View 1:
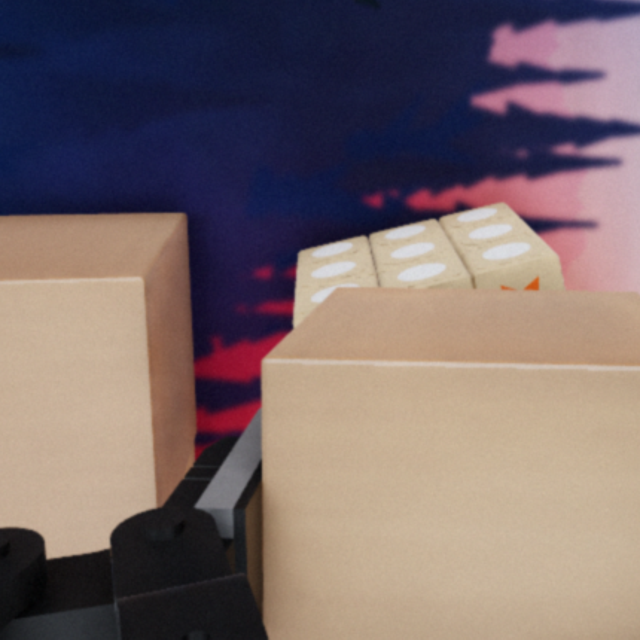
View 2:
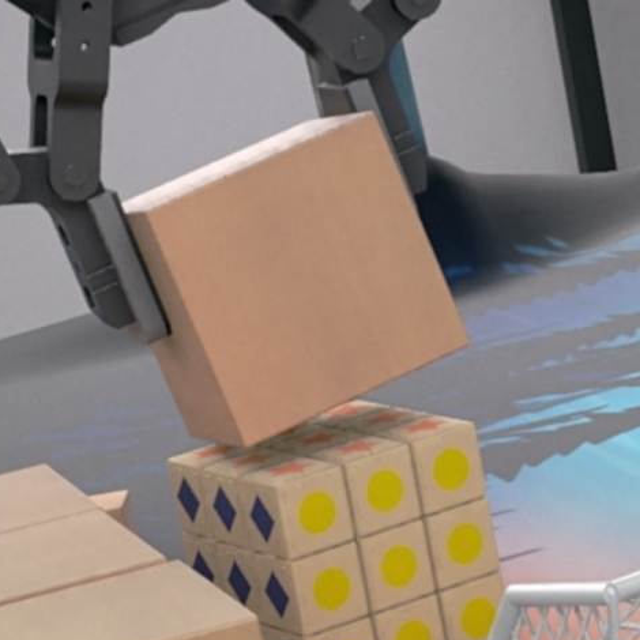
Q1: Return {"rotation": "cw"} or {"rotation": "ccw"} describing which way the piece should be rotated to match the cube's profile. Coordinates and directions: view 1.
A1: {"rotation": "ccw"}
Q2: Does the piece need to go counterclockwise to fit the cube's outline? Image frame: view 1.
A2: Yes
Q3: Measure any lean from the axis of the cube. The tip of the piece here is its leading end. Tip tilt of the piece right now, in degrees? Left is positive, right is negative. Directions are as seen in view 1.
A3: -7°
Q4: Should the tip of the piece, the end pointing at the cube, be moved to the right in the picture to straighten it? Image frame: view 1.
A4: No
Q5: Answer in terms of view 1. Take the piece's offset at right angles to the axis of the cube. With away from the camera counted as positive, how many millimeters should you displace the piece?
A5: -2.5 mm
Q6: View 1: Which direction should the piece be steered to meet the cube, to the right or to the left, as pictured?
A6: It should be steered to the left.
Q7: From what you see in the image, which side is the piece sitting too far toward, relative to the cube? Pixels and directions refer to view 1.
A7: The right
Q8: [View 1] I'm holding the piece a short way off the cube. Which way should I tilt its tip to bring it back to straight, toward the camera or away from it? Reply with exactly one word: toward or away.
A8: toward
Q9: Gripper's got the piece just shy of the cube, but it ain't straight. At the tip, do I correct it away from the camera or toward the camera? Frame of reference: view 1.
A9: Toward
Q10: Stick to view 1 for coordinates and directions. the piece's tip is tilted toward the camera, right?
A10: no
